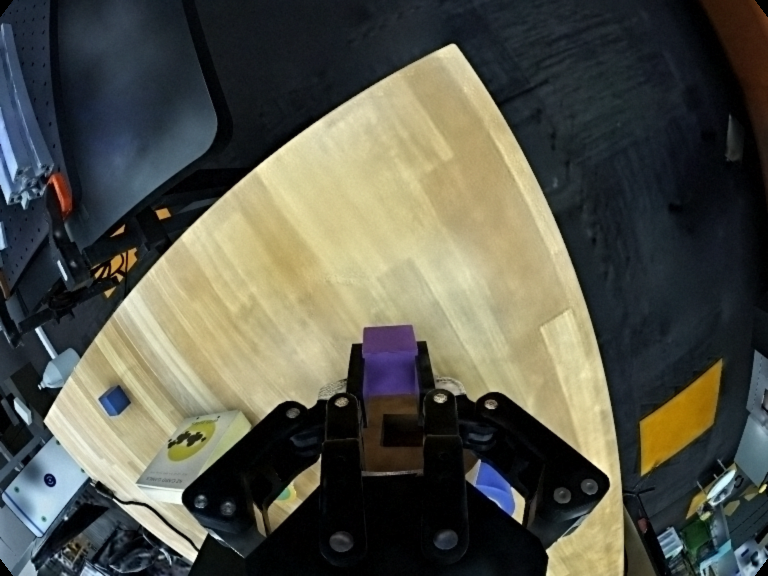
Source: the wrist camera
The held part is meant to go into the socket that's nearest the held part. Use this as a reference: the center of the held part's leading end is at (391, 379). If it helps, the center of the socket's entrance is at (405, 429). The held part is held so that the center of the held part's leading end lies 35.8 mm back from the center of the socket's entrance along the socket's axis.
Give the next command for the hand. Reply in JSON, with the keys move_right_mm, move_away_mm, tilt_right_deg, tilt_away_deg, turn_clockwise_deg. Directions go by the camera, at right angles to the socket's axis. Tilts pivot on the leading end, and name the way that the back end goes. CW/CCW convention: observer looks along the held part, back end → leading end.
{"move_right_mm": 6.9, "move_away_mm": -2.0, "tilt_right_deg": 0, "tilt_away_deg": 2, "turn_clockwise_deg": 5}

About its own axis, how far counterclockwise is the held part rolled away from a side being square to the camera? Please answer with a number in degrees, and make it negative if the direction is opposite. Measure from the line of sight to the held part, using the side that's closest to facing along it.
1

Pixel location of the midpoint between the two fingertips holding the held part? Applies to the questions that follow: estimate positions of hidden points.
(390, 358)

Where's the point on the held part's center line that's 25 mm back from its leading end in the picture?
(389, 338)

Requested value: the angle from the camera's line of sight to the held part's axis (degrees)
52 degrees

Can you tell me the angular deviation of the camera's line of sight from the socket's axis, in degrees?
45 degrees

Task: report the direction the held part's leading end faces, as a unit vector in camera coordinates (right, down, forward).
[0.05, 0.93, 0.37]

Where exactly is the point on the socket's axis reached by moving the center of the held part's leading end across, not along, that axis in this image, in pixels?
(404, 381)

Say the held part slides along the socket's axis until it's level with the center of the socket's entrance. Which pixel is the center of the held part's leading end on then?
(393, 427)
